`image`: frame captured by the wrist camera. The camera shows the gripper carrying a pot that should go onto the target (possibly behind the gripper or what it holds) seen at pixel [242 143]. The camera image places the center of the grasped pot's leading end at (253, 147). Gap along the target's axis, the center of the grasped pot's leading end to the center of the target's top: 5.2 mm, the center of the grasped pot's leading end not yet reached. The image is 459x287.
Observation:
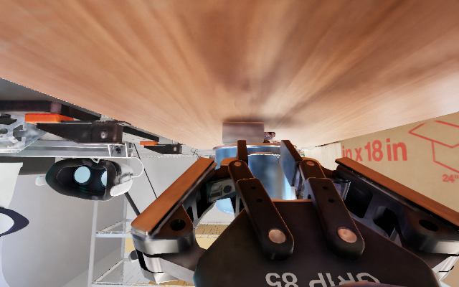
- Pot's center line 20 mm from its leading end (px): (254, 164)
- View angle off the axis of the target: 84°
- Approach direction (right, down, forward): [0.00, -0.99, 0.11]
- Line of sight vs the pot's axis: 85°
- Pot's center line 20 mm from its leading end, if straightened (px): (253, 164)
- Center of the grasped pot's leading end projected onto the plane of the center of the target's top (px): (253, 143)
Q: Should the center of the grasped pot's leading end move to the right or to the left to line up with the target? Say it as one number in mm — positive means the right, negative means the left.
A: -14
